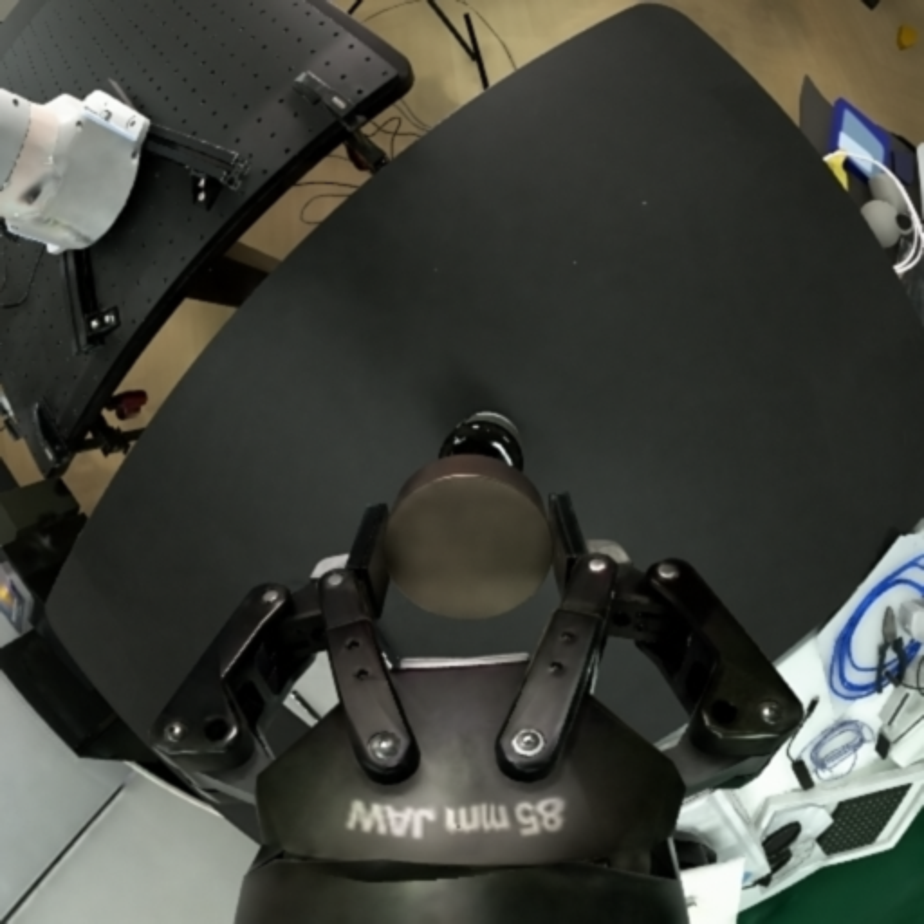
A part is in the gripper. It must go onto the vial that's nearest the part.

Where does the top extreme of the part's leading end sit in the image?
[468, 453]
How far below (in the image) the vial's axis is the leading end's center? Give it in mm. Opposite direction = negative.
-13.9
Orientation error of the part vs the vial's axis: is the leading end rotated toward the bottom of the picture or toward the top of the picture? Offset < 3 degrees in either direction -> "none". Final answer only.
Up
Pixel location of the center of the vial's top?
[477, 471]
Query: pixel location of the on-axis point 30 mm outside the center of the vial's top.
[473, 481]
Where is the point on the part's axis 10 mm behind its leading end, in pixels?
[468, 541]
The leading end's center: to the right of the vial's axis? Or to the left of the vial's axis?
Right
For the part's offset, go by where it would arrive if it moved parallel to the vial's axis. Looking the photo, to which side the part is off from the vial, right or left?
Right
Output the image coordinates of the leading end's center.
[468, 526]
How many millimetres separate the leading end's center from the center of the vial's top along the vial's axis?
Hard to tell from nearly end-on: about 136 to 169 mm. A look from the side would settle it.
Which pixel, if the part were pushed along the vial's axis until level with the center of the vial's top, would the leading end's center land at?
[491, 451]
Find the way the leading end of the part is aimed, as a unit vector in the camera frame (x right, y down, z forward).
[0.03, -0.37, 0.93]
